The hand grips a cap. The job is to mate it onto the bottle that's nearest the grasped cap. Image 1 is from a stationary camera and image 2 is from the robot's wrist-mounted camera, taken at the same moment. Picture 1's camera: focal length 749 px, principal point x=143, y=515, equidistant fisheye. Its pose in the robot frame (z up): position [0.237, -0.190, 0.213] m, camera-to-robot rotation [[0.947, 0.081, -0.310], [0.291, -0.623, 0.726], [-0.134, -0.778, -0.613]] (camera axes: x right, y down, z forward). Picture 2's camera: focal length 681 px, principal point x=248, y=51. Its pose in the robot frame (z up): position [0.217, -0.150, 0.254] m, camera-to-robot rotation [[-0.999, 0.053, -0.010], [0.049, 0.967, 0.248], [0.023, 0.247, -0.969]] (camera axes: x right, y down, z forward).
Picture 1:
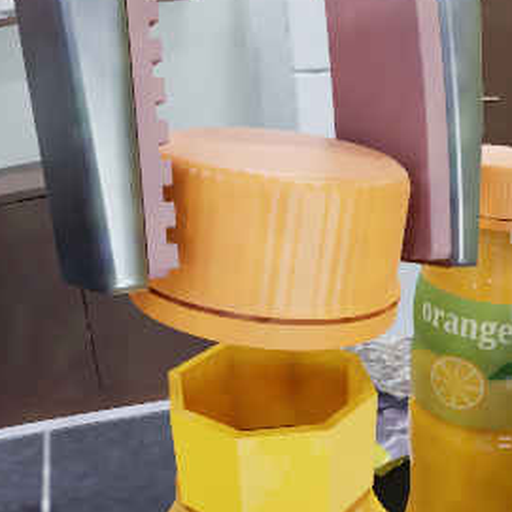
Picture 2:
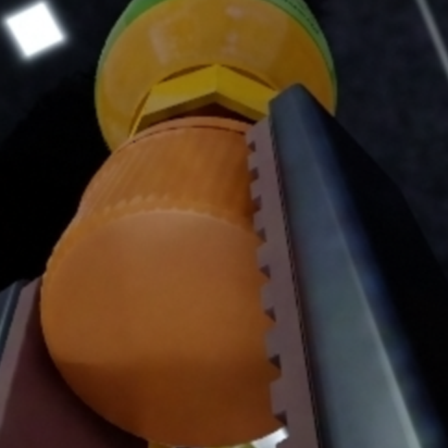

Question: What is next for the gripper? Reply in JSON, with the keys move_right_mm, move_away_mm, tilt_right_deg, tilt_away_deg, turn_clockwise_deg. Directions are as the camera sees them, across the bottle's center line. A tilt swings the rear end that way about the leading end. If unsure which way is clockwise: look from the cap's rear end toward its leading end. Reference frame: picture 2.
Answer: {"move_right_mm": -0.7, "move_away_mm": -1.8, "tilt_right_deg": 8, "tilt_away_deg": -3, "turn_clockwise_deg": 0}

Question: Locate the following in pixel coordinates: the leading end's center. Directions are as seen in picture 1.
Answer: x=262, y=291

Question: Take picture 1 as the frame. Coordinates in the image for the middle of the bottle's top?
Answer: x=269, y=380

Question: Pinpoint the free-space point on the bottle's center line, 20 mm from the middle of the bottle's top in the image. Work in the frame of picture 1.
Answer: x=259, y=225

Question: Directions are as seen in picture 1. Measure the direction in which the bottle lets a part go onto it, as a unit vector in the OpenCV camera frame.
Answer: [0.13, 0.78, 0.61]

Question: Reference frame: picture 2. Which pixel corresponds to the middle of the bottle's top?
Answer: x=210, y=184

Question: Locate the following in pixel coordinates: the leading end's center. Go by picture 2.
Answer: x=212, y=238

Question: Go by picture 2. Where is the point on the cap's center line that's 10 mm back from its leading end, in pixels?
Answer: x=196, y=289

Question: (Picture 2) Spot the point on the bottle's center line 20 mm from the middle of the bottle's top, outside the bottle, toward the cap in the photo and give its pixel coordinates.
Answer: x=204, y=264

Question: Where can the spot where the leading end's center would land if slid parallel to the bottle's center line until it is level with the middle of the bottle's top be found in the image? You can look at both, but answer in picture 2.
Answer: x=214, y=196

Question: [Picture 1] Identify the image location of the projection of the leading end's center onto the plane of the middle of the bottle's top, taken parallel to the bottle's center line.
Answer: x=267, y=373
